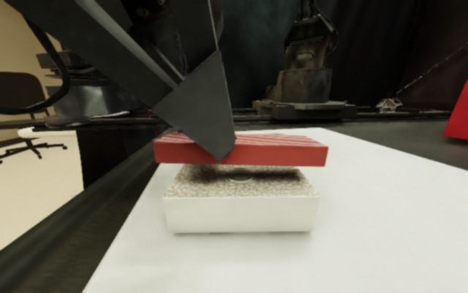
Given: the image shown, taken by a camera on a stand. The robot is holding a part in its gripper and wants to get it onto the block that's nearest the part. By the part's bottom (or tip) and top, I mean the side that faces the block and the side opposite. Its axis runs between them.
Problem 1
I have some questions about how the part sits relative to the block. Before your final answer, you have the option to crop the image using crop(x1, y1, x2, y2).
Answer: crop(90, 20, 340, 270)
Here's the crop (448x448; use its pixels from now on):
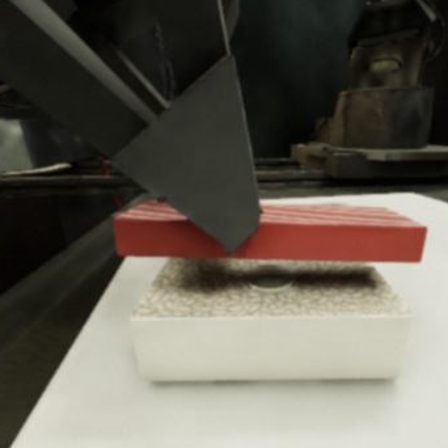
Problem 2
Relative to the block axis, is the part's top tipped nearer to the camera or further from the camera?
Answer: further
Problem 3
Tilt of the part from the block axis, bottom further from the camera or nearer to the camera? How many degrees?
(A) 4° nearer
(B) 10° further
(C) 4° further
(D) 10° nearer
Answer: A
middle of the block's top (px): [269, 275]
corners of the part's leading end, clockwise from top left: [114, 257], [151, 228], [379, 234], [425, 264]
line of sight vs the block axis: 60°
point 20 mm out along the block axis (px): [270, 211]
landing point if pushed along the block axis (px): [269, 275]
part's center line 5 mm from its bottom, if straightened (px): [269, 227]
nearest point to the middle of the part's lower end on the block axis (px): [269, 244]
